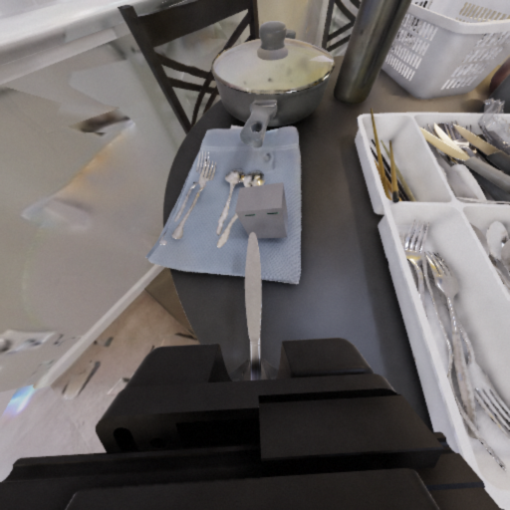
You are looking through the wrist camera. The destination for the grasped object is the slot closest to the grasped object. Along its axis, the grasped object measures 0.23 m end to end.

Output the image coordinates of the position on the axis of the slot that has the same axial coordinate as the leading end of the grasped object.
[247, 228]

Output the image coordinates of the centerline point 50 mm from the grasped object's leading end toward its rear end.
[253, 272]

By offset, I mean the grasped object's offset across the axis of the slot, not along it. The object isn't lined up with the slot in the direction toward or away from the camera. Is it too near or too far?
Too far

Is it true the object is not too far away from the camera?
No

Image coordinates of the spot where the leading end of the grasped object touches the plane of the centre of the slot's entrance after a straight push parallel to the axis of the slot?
[254, 219]

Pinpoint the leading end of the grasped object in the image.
[252, 232]

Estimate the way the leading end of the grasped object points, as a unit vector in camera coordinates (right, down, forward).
[-0.03, -0.92, 0.40]

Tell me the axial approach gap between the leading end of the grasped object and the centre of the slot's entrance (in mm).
19.5 mm

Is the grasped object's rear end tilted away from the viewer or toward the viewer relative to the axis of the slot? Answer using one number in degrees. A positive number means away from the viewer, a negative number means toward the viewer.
0

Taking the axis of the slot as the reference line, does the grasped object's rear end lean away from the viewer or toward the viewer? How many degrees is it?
0°

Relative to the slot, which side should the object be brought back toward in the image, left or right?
Left

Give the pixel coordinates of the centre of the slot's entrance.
[250, 215]

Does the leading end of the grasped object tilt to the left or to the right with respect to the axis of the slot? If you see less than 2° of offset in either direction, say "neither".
Left

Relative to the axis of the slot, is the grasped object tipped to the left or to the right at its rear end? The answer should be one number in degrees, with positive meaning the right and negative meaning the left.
9

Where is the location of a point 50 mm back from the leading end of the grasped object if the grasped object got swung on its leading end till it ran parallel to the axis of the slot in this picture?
[246, 272]
